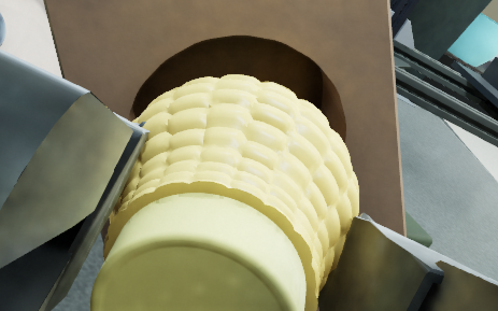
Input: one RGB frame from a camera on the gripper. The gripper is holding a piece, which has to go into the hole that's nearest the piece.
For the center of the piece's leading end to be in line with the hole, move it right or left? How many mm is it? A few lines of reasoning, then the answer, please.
Leading end at (237, 178), hole at (236, 140)
Gap along the axis ≈ 13.7 mm
Pushed straight in, it lands at (230, 141)
Its miss has a component of 5.8 px left
Scale that way ≈ 5.41 px/mm
Offset = 5.8 / 5.41 = 1.1 mm
So: 1.1 mm right
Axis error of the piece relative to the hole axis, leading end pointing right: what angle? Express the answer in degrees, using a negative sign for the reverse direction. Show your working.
Leading end at (237, 178)
30 mm back along its center line: (202, 295)
If it were straight, that would be at (257, 298)
The difference has a component of 54.2 px left
At about 7.85 px/mm, that's 54.2 / 7.85 = 6.9 mm
Its tail end leans asin(6.9 / 30) = 13° that way, so its leading end points right
So: 13
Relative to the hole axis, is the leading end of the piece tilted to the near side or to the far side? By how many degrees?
3 deg to the far side
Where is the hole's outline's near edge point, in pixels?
(218, 37)
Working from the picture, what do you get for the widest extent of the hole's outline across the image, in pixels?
222
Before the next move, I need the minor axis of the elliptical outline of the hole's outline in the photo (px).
197
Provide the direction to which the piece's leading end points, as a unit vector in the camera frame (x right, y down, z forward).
[0.19, -0.33, 0.93]
